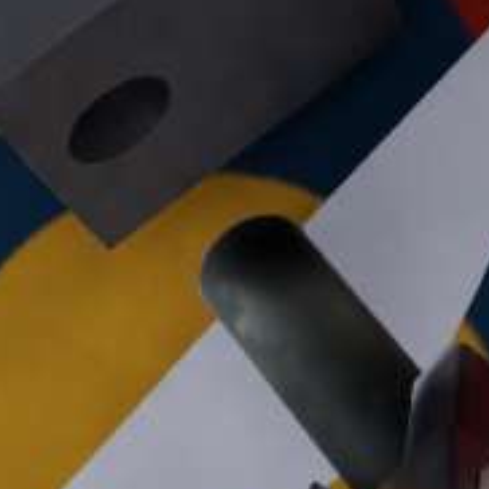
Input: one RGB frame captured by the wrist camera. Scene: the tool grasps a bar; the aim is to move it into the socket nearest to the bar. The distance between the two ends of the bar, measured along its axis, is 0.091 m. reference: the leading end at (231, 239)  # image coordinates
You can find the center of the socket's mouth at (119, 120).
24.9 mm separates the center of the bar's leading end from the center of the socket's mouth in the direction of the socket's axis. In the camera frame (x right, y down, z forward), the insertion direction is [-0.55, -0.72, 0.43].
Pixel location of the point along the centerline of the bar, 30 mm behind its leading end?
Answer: (372, 413)
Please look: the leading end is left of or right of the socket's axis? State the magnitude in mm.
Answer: Right, 2.1 mm
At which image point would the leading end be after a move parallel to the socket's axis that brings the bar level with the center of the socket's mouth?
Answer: (128, 105)
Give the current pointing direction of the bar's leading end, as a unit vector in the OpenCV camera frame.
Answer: [-0.53, -0.67, 0.52]
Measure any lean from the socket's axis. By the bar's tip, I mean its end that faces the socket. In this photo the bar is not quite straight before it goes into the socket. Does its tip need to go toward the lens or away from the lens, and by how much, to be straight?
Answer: Toward the lens, 5.3°
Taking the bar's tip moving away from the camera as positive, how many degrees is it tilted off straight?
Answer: 5.3°
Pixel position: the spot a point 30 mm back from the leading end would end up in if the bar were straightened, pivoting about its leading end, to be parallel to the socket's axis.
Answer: (372, 422)
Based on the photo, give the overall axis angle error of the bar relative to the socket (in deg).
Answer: 5.4 degrees
